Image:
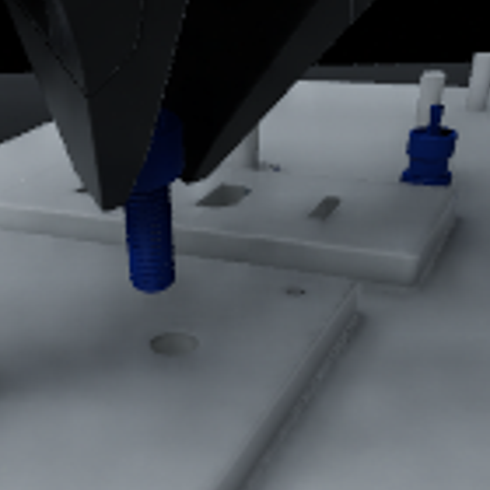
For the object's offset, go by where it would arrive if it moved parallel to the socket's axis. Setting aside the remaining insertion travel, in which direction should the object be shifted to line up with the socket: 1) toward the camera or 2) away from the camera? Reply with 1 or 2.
1
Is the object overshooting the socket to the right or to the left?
left
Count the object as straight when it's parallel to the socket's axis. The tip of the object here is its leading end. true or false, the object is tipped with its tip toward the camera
false
